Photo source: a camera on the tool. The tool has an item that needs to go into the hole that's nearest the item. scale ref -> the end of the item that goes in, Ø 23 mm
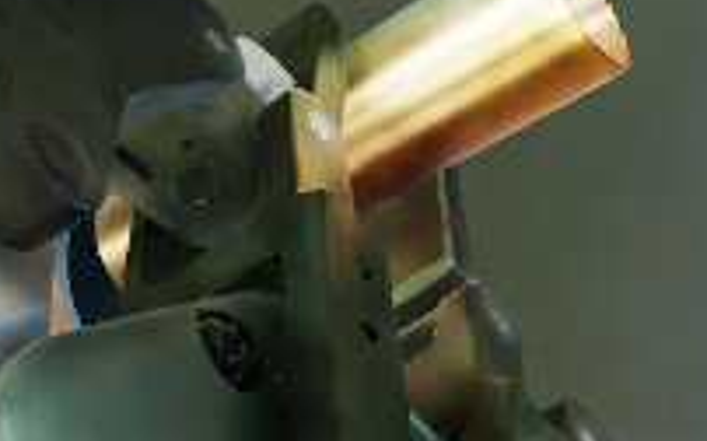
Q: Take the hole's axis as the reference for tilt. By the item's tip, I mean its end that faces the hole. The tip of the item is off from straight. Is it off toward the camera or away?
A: away
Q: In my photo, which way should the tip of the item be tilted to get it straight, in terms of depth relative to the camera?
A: Toward the camera
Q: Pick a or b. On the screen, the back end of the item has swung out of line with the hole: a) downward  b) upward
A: b
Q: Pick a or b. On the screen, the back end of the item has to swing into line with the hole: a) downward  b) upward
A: a
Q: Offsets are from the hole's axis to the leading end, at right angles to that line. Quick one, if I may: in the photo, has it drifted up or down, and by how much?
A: Up, 3 mm
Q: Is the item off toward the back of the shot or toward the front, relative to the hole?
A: Toward the back
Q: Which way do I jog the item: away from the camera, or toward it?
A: toward
